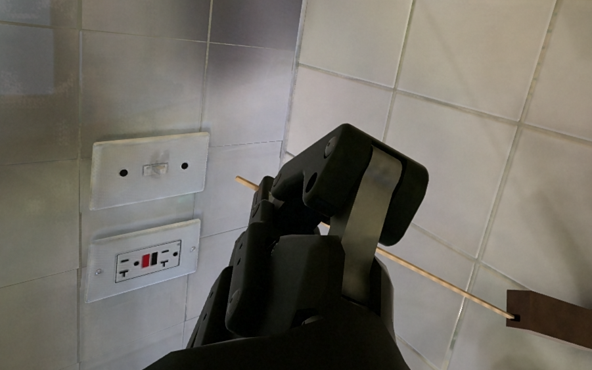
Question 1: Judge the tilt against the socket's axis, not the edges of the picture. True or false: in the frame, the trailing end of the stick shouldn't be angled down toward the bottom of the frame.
False

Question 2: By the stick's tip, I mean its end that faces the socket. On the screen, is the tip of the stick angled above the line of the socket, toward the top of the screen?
No

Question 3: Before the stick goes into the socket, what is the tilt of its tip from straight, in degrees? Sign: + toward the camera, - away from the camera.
-5°

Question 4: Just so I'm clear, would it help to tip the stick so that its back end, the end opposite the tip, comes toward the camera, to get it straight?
No
